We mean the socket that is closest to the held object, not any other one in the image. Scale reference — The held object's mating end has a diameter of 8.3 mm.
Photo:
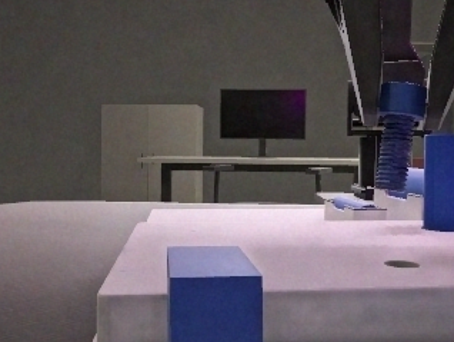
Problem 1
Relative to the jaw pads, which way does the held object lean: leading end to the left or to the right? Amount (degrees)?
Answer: Left, 3°
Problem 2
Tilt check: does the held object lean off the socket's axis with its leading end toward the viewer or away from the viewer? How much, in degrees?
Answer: Toward, 6°
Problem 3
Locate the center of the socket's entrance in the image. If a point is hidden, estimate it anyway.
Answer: (402, 263)
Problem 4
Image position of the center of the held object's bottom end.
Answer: (390, 190)
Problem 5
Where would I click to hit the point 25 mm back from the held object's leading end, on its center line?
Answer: (403, 99)
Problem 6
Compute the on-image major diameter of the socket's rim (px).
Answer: 36 px
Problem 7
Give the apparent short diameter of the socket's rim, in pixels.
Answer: 7 px
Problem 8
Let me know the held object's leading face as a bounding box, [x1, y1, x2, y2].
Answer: [374, 187, 405, 192]
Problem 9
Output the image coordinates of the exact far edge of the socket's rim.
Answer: (401, 260)
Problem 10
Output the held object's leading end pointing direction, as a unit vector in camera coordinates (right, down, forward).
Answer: [-0.16, 0.99, -0.04]
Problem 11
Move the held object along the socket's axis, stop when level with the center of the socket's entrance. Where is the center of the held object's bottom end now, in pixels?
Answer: (388, 260)
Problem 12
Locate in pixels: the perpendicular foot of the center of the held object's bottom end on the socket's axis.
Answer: (403, 191)
